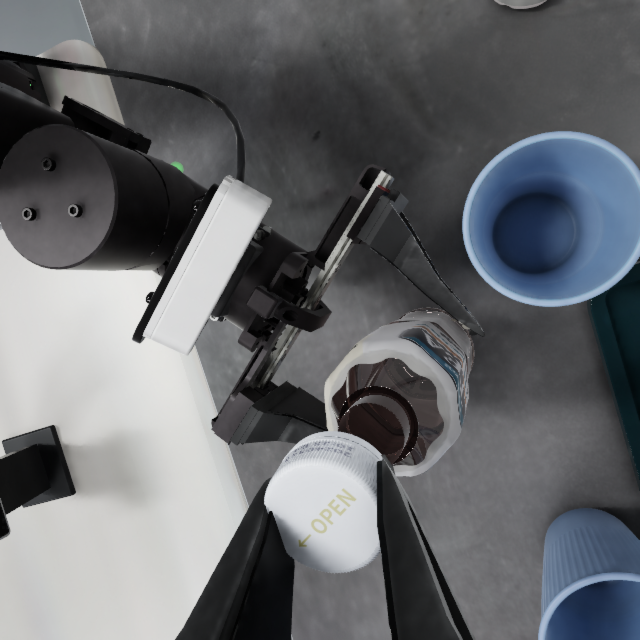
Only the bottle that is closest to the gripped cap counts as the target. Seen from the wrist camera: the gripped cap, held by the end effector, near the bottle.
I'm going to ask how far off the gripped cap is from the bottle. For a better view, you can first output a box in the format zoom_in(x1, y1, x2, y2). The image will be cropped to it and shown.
zoom_in(210, 330, 500, 620)
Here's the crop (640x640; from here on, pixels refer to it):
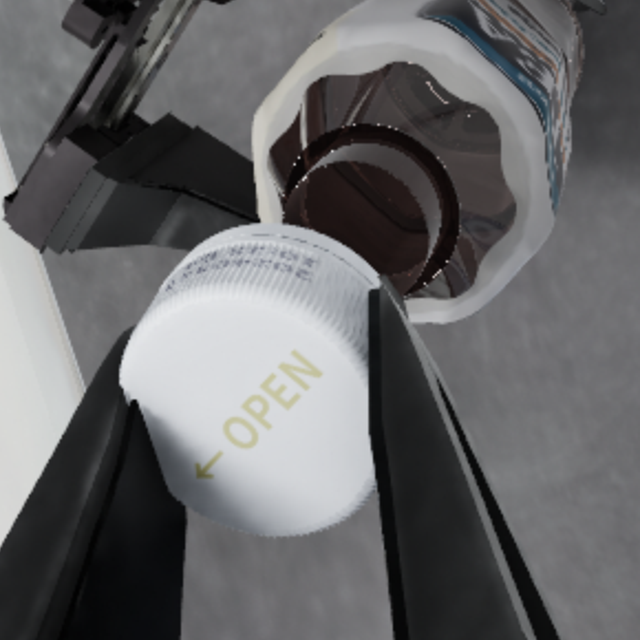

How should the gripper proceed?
Swing the gripped cap's rear end 8.6 deg up in the image, pivoting on its leading end. Move the gripped cap 3.3 mm left and 4.8 mm down in the image. Then push it straight on.
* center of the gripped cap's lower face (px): [283, 341]
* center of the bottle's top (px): [353, 235]
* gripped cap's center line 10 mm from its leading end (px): [261, 390]
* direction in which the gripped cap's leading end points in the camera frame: [0.27, -0.24, 0.93]
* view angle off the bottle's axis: 21.1 deg
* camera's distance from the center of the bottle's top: 19.6 cm
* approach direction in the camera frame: [0.29, -0.09, 0.95]
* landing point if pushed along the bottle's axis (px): [373, 208]
